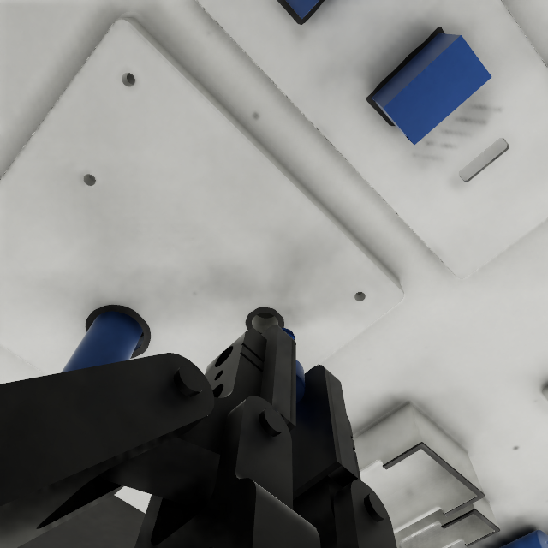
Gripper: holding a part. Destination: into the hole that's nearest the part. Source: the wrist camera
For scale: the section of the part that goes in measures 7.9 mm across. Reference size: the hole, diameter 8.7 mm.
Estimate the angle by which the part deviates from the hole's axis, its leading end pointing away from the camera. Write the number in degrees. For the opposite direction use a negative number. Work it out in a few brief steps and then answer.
If it were straight, the part would be seen about 36° from end-on
It's seen about 29° from end-on
Its tail end leans 36 - 29 = 7° closer to the camera, so its leading end points farther from the camera
Final answer: 7
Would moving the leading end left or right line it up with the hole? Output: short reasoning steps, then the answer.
Leading end at [282, 337], hole at [264, 324]
Gap along the axis ≈ 6.9 mm
Pushed straight in, it lands at [282, 325]
Its miss has a component of 17.6 px right
Scale that way ≈ 3.05 px/mm
Offset = 17.6 / 3.05 = 5.8 mm
Final answer: left
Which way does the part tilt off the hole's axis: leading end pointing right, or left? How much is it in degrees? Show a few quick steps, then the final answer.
Leading end at [282, 337]
10 mm back along its center line: [282, 354]
If it were straight, that would be at [282, 357]
The difference has a component of 0.2 px left
At about 3.38 px/mm, that's 0.2 / 3.38 = 0.1 mm
Its tail end leans asin(0.1 / 10) = 1° that way, so its leading end points right
Final answer: right, 1°
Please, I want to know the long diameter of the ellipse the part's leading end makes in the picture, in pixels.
25 px
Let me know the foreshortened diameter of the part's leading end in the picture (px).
22 px
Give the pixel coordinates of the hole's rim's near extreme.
[265, 312]
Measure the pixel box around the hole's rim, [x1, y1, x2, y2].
[251, 312, 278, 335]
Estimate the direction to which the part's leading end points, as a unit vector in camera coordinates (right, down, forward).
[0.02, -0.37, 0.93]
